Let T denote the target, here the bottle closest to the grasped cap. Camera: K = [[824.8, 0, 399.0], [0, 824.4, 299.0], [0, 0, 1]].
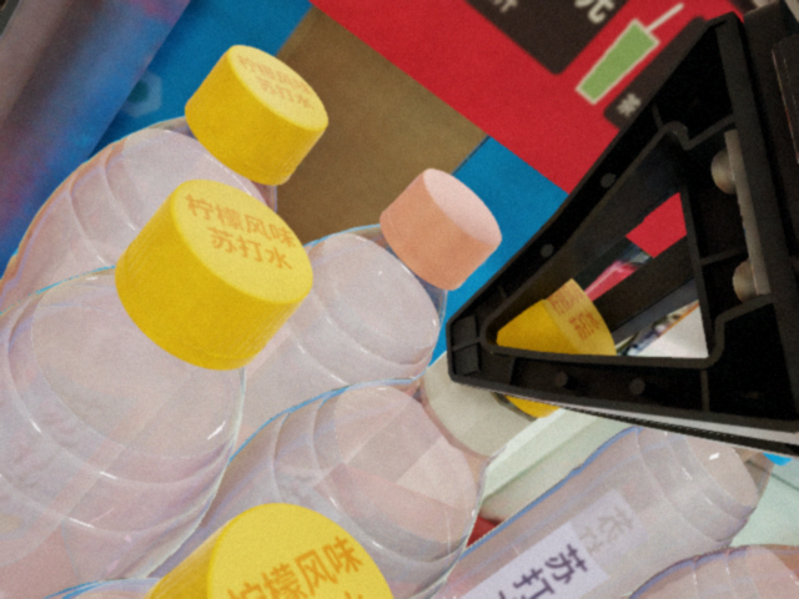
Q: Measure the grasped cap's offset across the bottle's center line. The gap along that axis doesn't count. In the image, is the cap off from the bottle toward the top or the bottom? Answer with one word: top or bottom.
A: top
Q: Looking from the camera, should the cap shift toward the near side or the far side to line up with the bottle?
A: Near side
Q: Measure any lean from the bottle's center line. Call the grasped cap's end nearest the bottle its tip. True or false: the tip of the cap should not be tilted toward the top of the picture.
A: True
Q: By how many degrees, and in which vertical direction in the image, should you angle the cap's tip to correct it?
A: 6° down
